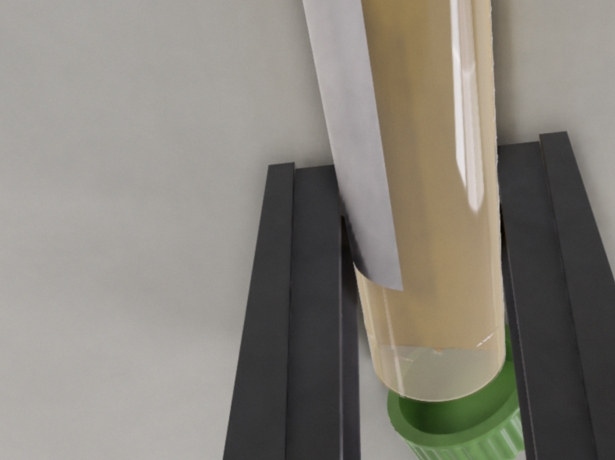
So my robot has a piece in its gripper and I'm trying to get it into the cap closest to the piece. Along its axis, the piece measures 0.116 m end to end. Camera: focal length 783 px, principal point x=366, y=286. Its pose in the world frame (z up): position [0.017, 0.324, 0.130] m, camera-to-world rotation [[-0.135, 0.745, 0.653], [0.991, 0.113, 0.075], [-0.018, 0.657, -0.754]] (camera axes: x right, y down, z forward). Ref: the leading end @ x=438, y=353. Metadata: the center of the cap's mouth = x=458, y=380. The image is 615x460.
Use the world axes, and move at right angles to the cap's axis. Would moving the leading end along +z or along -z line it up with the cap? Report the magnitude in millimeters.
-z, 0.3 mm

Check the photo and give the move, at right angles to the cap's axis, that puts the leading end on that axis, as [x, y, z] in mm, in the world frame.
[-0.2, 0.3, -0.3]

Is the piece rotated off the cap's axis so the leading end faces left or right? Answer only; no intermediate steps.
left

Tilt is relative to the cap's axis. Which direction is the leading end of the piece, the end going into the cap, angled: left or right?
left

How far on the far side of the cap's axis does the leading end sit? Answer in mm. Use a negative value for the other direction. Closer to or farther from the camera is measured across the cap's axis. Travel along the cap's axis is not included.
-0.2

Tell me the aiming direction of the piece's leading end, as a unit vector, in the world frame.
[0.96, 0.28, 0.02]

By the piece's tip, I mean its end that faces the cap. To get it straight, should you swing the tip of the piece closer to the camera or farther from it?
closer

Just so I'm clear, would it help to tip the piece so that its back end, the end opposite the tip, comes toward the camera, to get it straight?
No
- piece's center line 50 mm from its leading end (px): x=413, y=142
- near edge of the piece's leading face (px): x=464, y=399
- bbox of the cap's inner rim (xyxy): [400, 330, 520, 435]
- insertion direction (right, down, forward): [0.47, 0.69, 0.56]
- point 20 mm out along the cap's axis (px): x=417, y=318
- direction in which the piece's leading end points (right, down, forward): [0.14, 0.76, 0.63]
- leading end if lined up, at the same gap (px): x=440, y=352
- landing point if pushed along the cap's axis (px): x=456, y=381
